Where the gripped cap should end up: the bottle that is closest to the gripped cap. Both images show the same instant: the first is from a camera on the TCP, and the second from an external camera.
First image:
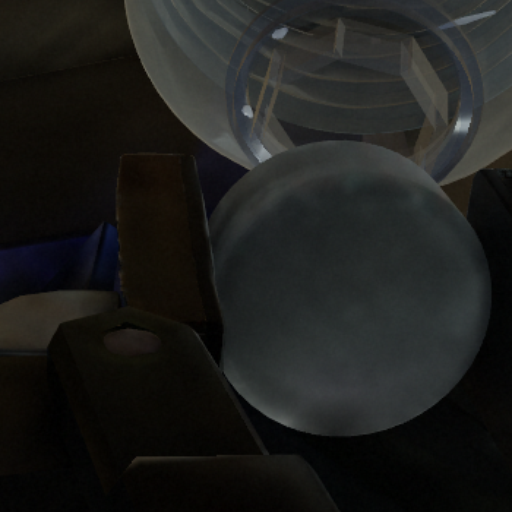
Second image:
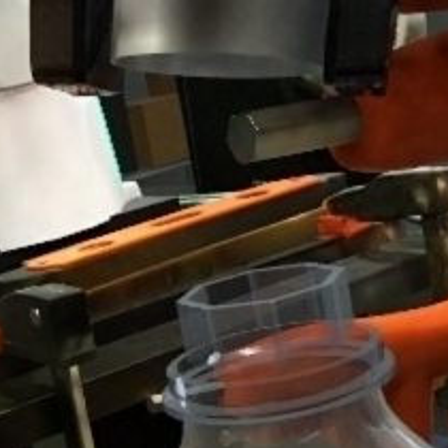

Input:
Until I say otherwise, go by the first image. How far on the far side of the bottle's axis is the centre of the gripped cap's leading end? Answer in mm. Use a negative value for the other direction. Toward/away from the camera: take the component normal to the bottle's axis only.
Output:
-0.5
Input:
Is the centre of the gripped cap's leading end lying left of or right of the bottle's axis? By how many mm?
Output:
0.5 mm left
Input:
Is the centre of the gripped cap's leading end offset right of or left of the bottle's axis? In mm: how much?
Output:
0.5 mm left
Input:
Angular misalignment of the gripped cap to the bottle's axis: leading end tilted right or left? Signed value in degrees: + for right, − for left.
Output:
-12
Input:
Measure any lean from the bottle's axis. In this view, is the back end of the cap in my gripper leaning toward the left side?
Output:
No
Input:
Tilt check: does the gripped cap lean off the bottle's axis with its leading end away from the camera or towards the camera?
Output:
Away
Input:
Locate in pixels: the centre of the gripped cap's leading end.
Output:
(329, 268)
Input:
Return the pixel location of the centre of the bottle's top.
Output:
(346, 134)
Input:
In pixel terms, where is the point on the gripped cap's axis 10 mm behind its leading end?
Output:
(348, 314)
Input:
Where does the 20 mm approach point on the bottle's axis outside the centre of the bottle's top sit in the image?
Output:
(337, 231)
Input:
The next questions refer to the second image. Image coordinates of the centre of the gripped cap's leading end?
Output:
(217, 66)
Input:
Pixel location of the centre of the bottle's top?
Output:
(259, 284)
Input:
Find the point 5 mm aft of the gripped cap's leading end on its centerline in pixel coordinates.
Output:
(219, 24)
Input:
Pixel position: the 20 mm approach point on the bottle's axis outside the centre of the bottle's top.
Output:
(231, 128)
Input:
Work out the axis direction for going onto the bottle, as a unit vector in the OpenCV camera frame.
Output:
[0.20, 0.95, 0.25]
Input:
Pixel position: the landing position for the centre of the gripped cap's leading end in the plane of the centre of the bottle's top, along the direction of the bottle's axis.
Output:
(256, 284)
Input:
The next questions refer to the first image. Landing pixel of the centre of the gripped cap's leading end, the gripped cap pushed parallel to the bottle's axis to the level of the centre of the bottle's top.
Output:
(342, 129)
